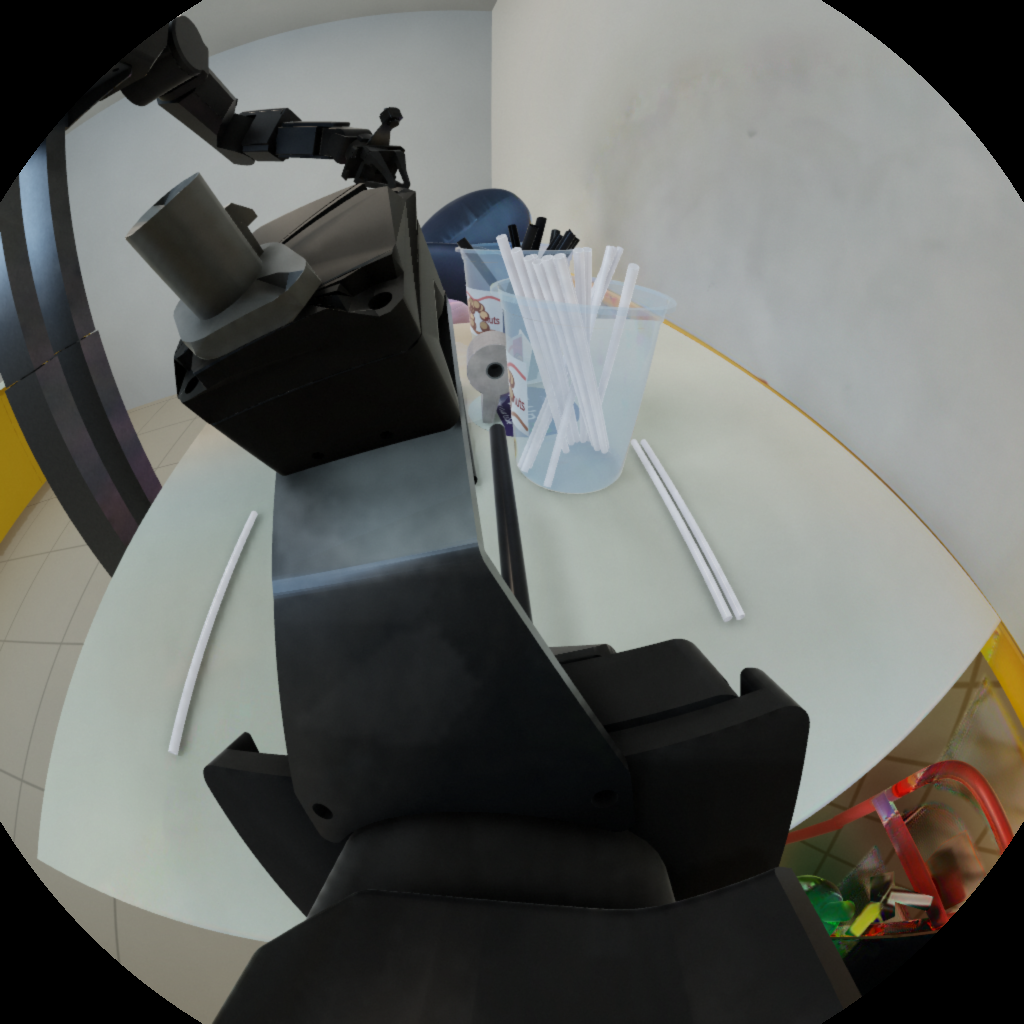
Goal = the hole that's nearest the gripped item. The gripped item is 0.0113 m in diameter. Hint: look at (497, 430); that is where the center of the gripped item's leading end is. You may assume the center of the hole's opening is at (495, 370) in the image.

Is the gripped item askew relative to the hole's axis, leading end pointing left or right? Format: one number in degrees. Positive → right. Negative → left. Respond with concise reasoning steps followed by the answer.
Leading end at (497, 430)
50 mm back along its center line: (501, 472)
If it were straight, that would be at (503, 472)
The difference has a component of 1.2 px left
At about 1.68 px/mm, that's 1.2 / 1.68 = 0.7 mm
Its back end leans asin(0.7 / 50) = 1° that way, so its leading end points right
Final answer: 1
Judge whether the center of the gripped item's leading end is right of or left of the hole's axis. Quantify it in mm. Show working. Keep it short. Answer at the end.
Leading end at (497, 430), hole at (495, 370)
Gap along the axis ≈ 112.8 mm
Pushed straight in, it lands at (488, 371)
Its miss has a component of 6.3 px left
Scale that way ≈ 1.08 px/mm
Offset = 6.3 / 1.08 = 5.8 mm
Final answer: left, 5.8 mm
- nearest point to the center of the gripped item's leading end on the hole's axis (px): (505, 429)
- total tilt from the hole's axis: 1°
